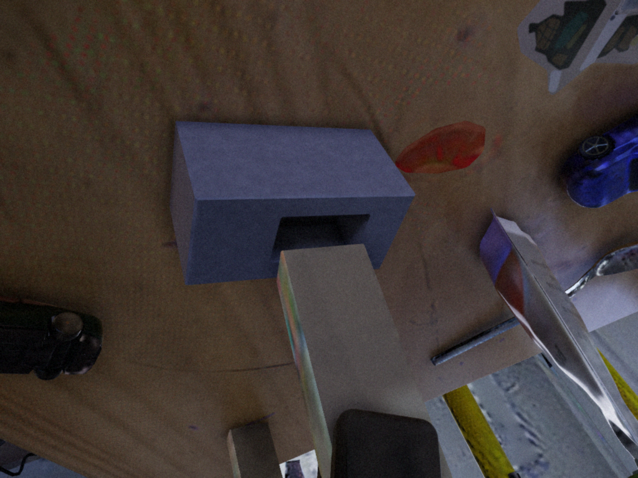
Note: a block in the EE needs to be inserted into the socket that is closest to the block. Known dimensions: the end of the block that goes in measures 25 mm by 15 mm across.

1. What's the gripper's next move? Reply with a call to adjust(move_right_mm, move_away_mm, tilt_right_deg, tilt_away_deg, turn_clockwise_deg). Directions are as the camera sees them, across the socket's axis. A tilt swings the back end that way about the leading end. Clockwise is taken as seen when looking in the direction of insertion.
adjust(3.0, -1.8, 6, -2, 7)

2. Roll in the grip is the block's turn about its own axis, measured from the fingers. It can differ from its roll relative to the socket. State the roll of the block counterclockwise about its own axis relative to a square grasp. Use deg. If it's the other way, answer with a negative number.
0.8

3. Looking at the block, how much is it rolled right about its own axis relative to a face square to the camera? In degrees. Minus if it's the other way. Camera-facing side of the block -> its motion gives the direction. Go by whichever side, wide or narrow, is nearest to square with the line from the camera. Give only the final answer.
18.4
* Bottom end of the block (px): (319, 262)
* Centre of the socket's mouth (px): (319, 238)
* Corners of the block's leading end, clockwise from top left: (280, 249), (364, 242), (353, 273), (275, 281)
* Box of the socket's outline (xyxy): [268, 213, 371, 263]
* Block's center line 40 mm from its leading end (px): (356, 389)
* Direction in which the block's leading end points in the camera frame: [-0.23, -0.76, 0.61]
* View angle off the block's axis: 54.8°
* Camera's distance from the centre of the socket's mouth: 15.0 cm
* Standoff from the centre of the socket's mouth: 6.7 mm
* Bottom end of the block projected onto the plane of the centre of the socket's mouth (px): (312, 246)
